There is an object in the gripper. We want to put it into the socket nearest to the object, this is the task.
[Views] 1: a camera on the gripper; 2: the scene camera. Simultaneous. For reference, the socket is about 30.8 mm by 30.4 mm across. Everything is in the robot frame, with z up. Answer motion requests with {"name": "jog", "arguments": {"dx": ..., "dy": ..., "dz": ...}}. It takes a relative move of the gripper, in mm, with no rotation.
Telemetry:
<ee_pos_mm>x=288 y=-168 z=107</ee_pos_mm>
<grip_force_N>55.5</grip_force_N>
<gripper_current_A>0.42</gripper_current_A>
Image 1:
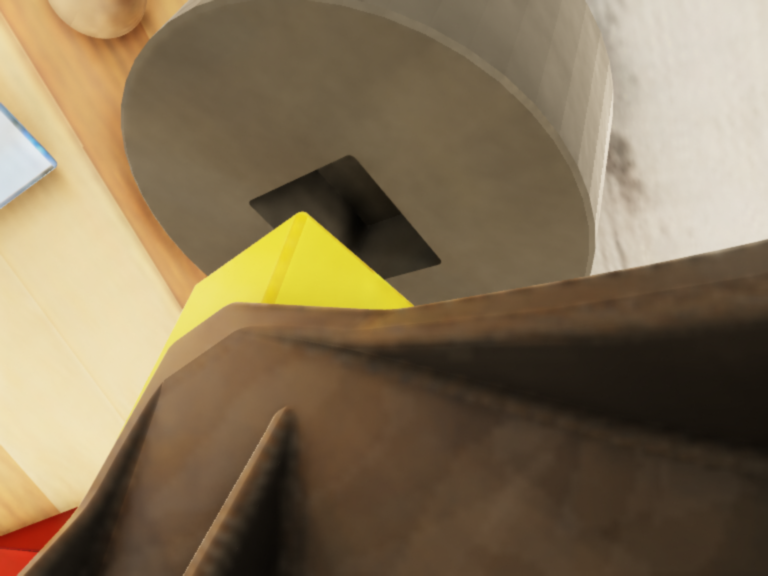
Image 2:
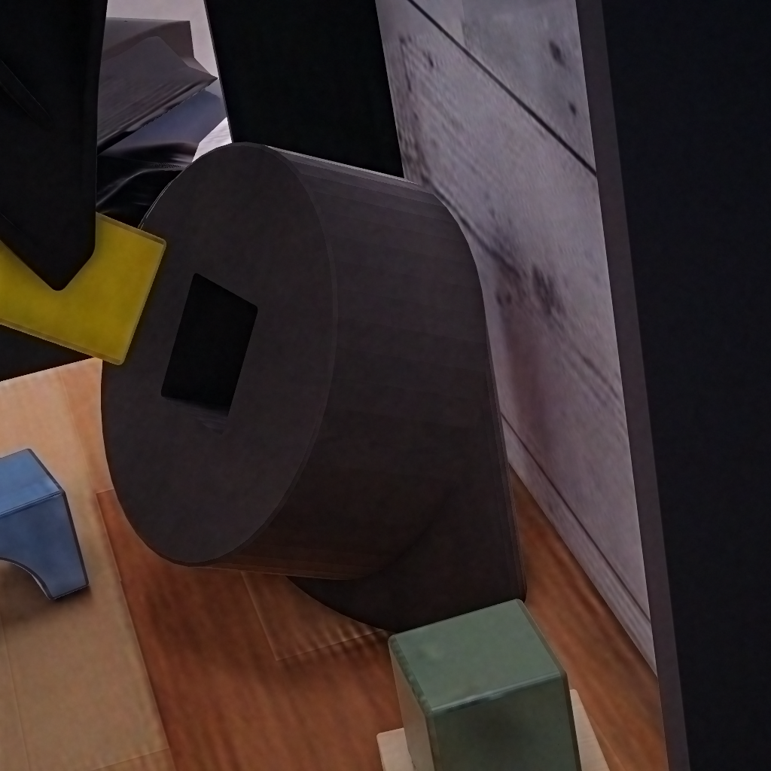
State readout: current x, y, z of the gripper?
x=288 y=-168 z=107
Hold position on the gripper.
{"name": "jog", "arguments": {"dx": 0, "dy": 0, "dz": 0}}
